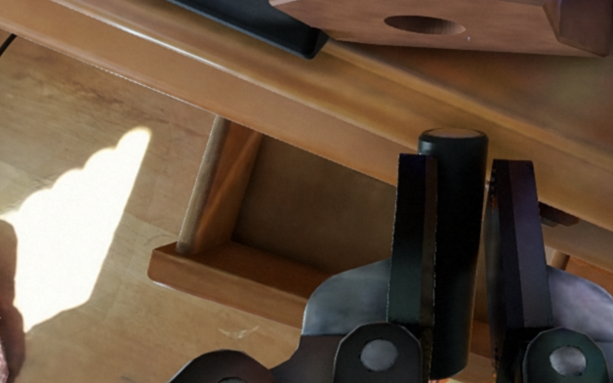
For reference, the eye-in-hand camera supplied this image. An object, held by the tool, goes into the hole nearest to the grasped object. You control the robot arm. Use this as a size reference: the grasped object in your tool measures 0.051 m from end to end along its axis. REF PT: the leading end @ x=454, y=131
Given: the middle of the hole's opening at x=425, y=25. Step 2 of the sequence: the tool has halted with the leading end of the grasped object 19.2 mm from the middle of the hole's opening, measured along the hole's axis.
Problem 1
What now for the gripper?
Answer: Tilt the object's back end 14 deg towards the camera, pivoting on its leading end. Move the object 6.5 mm left and 1.8 mm towards the camera. Then slide it straight in.
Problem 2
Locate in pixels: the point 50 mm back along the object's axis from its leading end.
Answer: x=443, y=369
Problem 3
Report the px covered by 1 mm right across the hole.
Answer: 5.4
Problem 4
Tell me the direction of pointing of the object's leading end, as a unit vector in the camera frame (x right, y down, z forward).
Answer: [0.06, -0.96, -0.26]
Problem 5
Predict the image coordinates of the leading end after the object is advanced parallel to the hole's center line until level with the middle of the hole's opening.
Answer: x=459, y=30
